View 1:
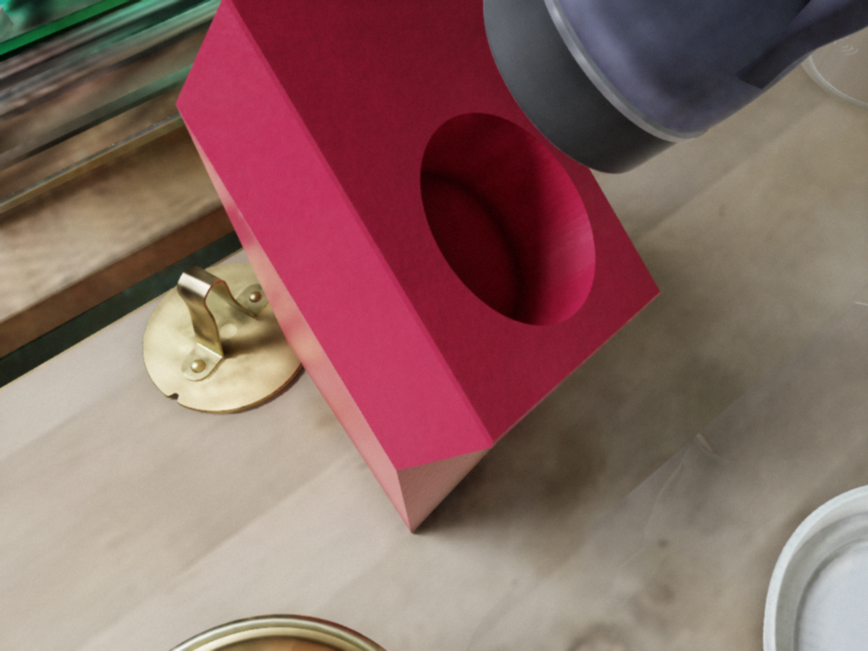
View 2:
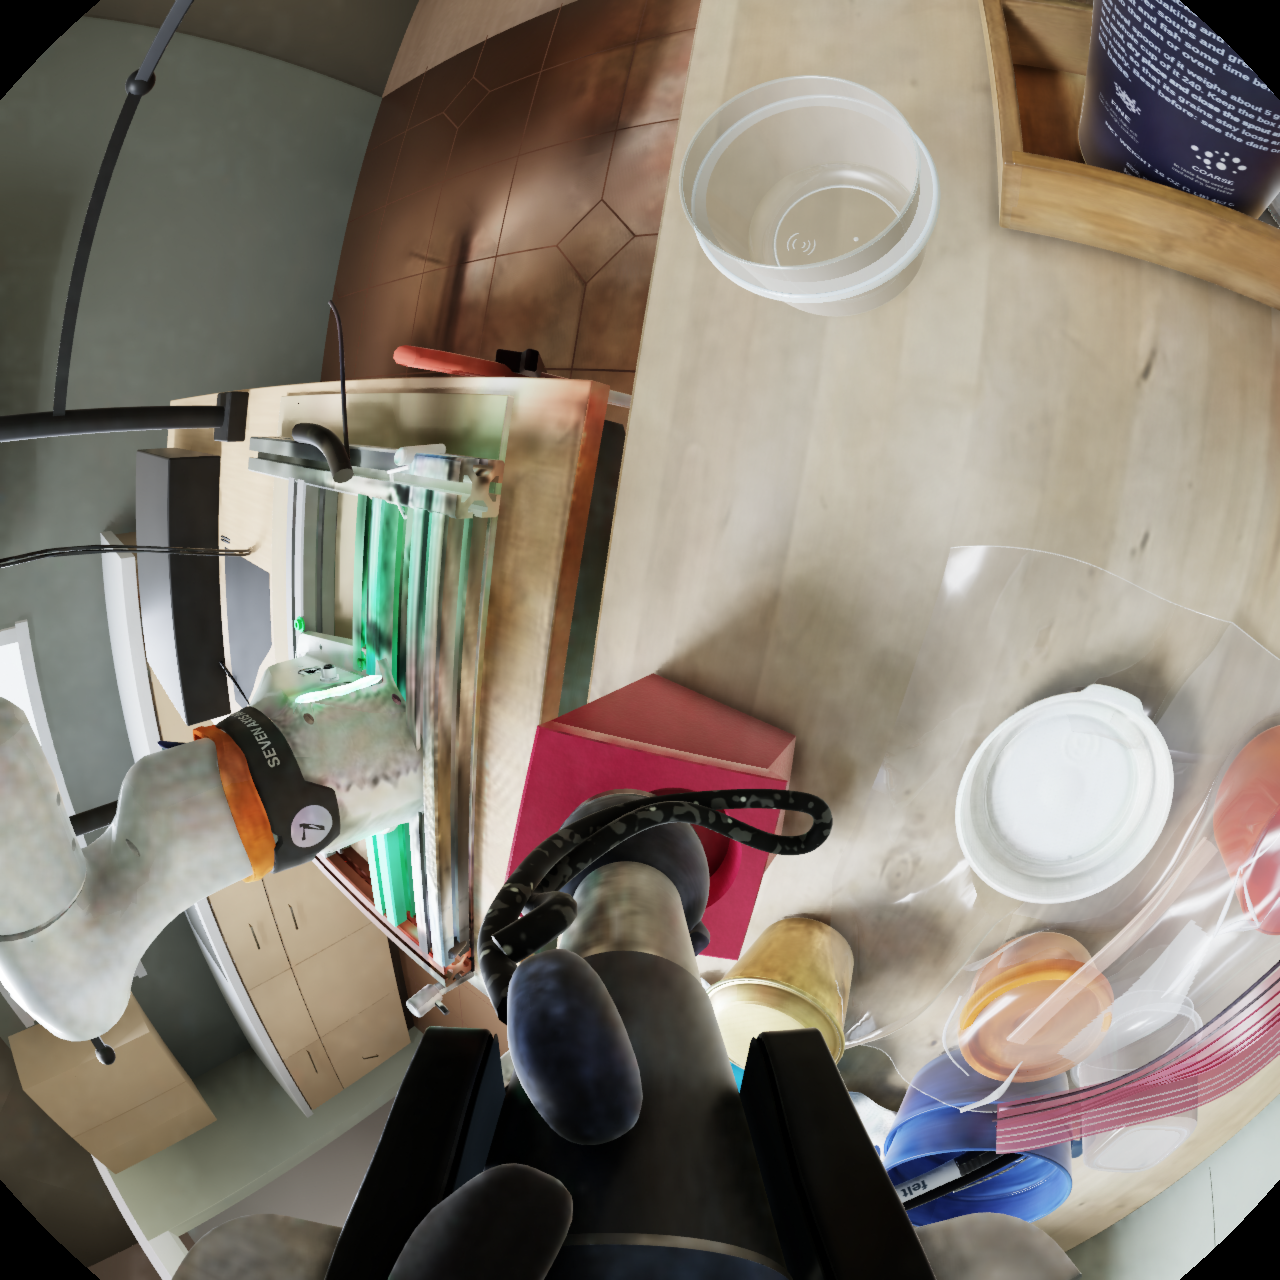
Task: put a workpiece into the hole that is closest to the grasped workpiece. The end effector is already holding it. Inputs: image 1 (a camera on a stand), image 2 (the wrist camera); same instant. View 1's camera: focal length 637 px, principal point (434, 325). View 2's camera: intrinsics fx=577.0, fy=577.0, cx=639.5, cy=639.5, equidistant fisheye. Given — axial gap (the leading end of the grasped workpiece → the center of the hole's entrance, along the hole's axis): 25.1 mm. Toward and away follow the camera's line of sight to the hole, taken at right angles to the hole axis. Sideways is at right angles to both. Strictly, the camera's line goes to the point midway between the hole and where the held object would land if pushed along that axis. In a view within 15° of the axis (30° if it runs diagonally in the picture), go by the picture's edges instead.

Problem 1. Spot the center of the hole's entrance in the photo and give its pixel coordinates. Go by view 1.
(516, 215)
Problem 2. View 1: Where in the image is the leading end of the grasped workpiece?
(571, 68)
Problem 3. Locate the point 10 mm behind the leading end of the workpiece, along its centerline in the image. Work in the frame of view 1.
(616, 32)
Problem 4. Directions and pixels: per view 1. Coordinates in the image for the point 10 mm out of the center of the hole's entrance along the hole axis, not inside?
(550, 193)
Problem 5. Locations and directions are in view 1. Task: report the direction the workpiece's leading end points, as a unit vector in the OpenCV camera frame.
[-0.58, 0.30, 0.76]
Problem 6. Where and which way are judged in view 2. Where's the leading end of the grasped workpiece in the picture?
(627, 856)
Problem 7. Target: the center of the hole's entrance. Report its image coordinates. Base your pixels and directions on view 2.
(673, 854)
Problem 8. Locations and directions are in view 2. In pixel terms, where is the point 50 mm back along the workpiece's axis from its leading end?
(627, 918)
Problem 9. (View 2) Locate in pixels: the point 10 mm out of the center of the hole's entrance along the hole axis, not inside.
(675, 862)
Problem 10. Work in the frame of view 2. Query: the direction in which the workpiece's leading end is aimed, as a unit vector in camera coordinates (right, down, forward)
[-0.02, 0.09, 1.00]
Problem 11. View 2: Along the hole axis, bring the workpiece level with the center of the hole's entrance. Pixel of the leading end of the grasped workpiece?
(628, 835)
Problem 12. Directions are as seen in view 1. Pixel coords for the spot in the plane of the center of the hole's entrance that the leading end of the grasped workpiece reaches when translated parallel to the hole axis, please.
(484, 141)
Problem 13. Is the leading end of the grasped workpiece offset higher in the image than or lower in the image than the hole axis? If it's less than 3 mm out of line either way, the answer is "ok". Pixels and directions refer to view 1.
Higher
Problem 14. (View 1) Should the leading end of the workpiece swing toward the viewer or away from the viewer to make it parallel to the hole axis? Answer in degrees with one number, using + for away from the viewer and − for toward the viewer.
1
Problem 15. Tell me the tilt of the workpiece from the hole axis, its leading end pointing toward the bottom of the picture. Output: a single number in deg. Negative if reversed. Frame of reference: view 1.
-1
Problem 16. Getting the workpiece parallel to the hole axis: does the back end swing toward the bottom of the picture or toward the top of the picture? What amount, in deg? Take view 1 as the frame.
Up, 1°
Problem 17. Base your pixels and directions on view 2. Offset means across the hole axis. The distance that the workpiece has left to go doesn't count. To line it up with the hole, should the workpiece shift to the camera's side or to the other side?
the other side
